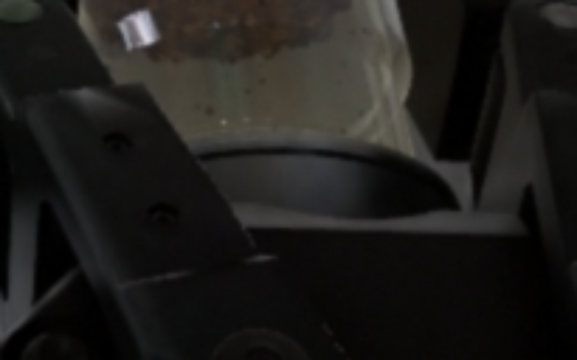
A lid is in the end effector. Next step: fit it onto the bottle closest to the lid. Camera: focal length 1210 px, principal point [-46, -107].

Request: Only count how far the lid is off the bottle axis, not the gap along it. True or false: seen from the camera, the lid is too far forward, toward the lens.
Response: False

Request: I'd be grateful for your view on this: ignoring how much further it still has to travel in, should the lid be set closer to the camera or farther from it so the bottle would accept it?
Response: closer
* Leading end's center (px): [251, 229]
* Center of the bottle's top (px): [246, 208]
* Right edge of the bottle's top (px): [423, 195]
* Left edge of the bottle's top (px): [79, 221]
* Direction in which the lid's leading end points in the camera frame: [0.04, -0.75, 0.66]
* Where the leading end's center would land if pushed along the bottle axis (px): [249, 215]
